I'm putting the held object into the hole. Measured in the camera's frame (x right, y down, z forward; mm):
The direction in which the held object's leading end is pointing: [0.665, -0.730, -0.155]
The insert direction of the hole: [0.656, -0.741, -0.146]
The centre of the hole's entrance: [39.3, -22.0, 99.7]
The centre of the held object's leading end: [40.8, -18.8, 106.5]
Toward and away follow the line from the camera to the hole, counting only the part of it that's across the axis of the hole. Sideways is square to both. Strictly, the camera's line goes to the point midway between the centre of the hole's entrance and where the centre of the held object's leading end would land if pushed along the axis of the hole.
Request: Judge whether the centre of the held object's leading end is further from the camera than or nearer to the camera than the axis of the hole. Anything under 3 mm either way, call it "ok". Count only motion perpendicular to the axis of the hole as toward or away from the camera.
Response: further
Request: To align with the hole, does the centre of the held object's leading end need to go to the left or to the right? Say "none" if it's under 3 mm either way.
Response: none
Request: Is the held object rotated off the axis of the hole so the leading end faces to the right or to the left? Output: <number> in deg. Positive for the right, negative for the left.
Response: 1
